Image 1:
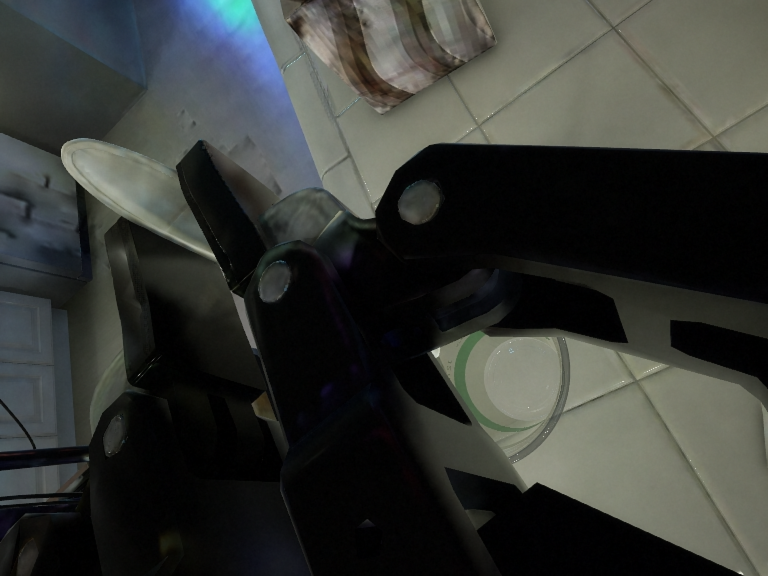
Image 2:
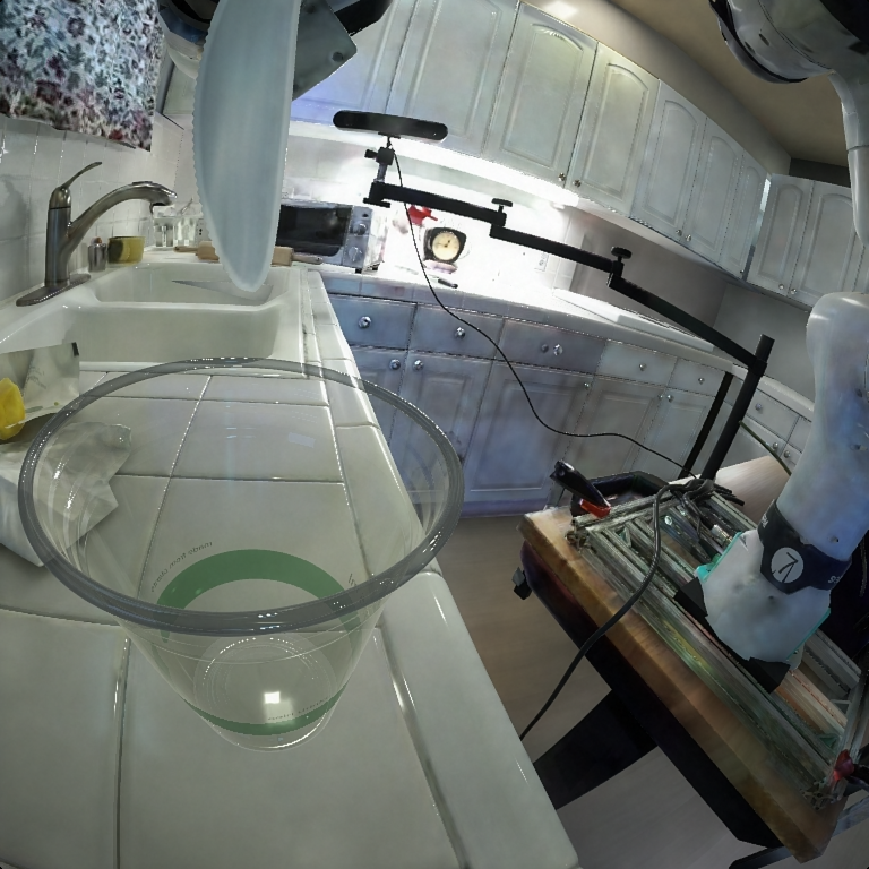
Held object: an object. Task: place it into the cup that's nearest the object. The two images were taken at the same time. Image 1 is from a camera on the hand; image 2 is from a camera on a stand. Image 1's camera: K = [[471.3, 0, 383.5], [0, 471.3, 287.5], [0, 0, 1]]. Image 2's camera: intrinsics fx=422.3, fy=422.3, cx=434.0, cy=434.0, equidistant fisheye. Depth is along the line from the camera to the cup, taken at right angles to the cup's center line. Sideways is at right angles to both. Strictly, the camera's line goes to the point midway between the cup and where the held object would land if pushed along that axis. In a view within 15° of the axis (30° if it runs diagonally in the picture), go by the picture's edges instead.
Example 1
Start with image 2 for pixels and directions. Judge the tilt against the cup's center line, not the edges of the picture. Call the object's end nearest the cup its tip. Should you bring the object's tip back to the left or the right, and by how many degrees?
The left, 7°
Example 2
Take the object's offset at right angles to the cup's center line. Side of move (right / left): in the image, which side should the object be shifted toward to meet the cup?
Left
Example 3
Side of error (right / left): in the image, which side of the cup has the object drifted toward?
Right
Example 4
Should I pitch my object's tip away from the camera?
No.
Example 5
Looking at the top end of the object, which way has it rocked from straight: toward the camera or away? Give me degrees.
Toward the camera, 3°
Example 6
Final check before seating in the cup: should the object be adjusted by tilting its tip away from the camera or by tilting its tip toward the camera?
It should be adjusted by tilting its tip 3° toward the camera.
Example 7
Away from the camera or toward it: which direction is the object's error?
Toward the camera.
